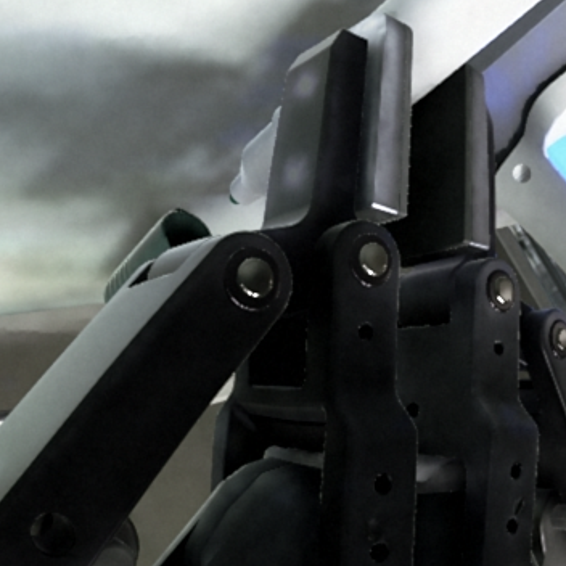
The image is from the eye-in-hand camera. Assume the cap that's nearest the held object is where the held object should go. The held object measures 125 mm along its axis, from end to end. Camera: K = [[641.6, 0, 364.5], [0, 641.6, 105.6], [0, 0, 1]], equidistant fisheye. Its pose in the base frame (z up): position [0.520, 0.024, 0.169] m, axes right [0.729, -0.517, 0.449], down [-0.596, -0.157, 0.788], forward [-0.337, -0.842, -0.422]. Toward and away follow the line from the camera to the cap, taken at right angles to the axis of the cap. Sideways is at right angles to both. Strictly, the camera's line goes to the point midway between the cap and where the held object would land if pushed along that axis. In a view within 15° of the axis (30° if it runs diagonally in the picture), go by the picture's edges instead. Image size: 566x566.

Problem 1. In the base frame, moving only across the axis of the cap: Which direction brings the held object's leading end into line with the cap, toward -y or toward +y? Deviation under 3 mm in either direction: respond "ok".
ok
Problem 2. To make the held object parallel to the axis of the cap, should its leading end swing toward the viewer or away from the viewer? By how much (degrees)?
toward, 6°
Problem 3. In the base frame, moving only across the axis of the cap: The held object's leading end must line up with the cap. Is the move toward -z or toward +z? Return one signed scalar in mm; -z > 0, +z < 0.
3
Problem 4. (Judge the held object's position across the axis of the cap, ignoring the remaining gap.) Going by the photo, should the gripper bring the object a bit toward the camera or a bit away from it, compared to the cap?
A bit away from the camera, 3 mm.
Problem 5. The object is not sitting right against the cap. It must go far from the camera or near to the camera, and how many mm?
Far from the camera, by 3 mm.
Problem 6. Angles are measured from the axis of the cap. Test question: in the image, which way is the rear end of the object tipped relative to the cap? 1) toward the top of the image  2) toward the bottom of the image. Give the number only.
2
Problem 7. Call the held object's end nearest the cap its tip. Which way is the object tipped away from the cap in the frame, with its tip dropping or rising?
rising
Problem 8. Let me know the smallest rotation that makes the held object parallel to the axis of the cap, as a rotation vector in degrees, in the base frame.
[-1, 5, -4]
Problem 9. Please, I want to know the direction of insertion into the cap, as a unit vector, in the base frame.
[-0.99, -0.14, 0.01]
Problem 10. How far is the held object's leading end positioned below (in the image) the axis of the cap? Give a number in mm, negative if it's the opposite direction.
2
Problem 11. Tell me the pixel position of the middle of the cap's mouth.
(188, 235)
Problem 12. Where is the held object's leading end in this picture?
(233, 200)
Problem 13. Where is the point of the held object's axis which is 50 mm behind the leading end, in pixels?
(361, 87)
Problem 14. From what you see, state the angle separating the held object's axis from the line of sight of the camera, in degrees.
43°
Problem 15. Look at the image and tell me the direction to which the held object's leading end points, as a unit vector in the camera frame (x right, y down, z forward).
[-0.64, 0.55, 0.53]
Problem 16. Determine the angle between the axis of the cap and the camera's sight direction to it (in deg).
44°
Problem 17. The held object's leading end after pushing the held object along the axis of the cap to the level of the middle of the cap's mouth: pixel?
(188, 245)
